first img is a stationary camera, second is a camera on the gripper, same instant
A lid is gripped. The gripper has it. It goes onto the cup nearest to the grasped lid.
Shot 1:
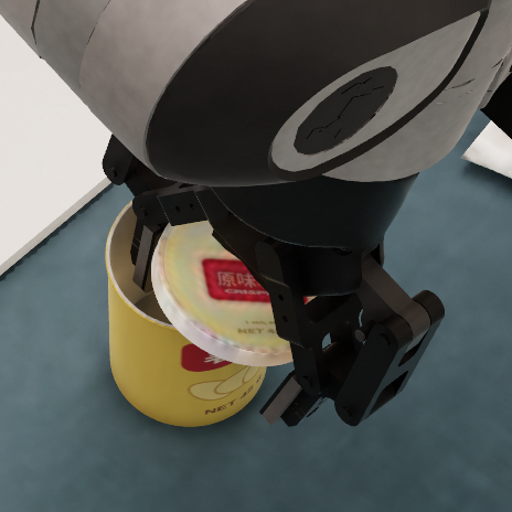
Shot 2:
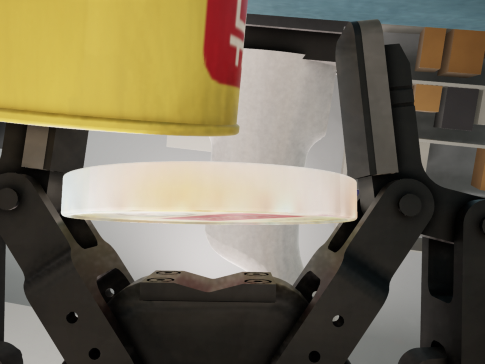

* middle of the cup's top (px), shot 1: (193, 253)
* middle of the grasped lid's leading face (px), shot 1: (242, 286)
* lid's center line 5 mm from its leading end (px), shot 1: (247, 278)
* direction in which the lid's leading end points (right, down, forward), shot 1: [-0.27, 0.59, 0.76]
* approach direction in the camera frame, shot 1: [-0.01, 0.50, 0.86]
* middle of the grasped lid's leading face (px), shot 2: (212, 184)
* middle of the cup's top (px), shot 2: (102, 121)
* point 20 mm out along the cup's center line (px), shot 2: (98, 201)
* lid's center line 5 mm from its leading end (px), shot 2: (212, 204)
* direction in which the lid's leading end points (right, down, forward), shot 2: [0.01, -0.99, 0.12]
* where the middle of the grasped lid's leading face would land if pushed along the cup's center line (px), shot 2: (217, 132)
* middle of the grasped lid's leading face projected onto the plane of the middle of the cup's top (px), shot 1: (241, 303)
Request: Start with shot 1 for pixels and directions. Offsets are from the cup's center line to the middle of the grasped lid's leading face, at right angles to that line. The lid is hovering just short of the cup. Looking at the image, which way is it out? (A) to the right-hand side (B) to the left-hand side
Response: A
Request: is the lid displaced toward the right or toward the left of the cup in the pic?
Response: toward the right
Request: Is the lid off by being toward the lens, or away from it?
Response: Toward the lens, 20.4 mm.
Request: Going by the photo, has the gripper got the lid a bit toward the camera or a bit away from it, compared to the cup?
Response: A bit toward the camera, 20.4 mm.
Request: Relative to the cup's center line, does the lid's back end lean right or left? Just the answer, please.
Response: right
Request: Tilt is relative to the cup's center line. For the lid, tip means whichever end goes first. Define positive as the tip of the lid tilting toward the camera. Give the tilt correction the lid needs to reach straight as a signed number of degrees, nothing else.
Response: -8
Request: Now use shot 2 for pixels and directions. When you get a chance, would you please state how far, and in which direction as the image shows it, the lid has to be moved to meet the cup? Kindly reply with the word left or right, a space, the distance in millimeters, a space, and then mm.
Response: left 27.9 mm
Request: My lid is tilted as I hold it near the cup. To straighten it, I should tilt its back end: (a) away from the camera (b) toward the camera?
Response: a
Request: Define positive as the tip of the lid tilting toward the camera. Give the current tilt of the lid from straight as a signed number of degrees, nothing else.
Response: -17
